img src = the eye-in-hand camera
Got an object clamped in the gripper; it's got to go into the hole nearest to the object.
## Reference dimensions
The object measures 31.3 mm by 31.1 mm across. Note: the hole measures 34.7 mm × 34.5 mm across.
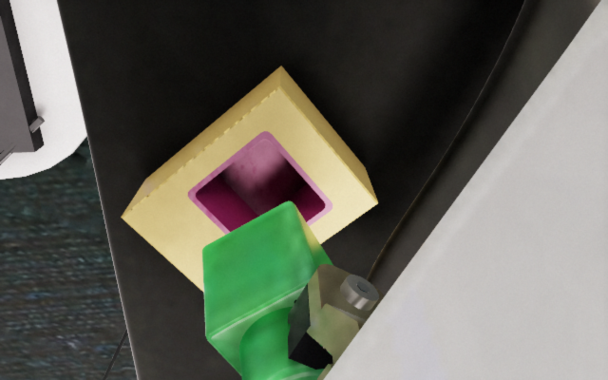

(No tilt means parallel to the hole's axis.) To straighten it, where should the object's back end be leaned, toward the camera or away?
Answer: It should be leaned toward the camera.

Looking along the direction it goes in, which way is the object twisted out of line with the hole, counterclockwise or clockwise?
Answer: It's twisted 11° clockwise out of line.

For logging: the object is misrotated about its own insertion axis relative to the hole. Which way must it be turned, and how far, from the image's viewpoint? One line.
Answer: counterclockwise 11 degrees

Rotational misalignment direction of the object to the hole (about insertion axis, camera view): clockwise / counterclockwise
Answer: clockwise

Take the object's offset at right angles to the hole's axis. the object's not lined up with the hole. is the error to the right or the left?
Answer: to the right

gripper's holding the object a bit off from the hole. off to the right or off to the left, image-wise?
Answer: to the right

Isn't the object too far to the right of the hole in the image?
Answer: Yes

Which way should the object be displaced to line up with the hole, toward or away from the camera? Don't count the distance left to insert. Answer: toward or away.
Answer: toward

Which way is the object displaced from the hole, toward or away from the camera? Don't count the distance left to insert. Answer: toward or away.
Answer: away

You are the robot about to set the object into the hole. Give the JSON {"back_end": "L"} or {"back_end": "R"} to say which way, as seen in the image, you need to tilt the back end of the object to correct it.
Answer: {"back_end": "L"}

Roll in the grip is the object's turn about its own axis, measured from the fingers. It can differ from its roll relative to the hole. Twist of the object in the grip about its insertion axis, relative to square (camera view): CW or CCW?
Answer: CW
